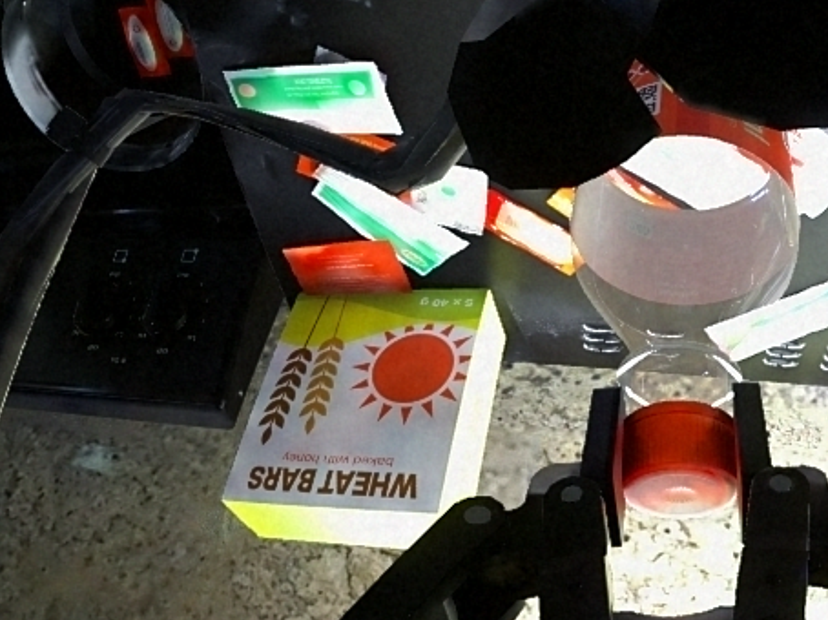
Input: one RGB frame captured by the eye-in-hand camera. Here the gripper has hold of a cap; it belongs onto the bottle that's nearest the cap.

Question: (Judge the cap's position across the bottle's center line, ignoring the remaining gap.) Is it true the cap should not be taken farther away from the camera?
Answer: No
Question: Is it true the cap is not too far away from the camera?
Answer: Yes
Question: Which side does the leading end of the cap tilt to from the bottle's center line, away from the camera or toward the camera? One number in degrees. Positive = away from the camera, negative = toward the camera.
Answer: -1
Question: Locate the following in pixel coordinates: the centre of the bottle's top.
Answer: [679, 384]
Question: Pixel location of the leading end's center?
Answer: [679, 433]
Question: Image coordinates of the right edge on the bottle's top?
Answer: [742, 386]
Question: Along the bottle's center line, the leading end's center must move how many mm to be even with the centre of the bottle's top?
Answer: 17 mm
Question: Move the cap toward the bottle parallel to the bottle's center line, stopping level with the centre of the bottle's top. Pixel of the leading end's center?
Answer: [680, 377]
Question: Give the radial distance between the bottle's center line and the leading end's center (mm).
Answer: 3 mm
